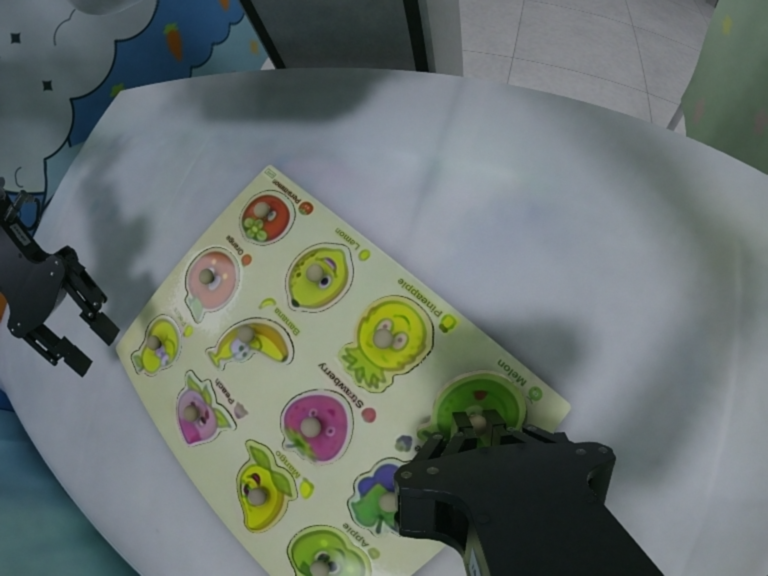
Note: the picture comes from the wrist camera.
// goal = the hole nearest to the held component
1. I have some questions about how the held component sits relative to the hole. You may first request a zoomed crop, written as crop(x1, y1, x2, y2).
crop(400, 330, 590, 520)
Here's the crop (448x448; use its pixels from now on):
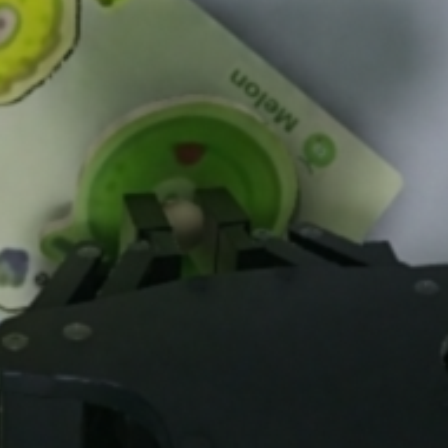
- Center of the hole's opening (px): [181, 218]
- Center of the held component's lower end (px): [166, 215]
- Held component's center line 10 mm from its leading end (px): [175, 239]
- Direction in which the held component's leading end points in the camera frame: [0.01, -0.23, 0.97]
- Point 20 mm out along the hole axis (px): [185, 222]
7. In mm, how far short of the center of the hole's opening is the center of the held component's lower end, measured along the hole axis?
Unclear when looking along the axis: about 7 to 31 mm. A look from the side would help.
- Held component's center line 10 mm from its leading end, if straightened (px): [168, 217]
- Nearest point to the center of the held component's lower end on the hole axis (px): [185, 221]
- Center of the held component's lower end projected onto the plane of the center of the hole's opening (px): [164, 211]
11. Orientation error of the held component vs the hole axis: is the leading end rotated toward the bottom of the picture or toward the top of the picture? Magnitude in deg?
32° up
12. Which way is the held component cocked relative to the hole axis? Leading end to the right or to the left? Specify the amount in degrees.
9° left
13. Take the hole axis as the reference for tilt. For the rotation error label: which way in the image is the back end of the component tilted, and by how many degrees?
Right, 9°
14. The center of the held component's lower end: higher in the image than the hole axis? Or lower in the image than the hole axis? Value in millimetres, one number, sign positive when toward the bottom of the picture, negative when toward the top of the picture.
-2
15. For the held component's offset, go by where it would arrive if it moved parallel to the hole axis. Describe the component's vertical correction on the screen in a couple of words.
Move it down
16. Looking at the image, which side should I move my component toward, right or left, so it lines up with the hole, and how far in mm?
Right, 4 mm
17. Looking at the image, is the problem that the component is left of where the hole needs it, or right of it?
It's left of it.
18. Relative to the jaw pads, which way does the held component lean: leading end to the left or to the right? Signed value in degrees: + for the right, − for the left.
0
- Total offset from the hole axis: 5 mm
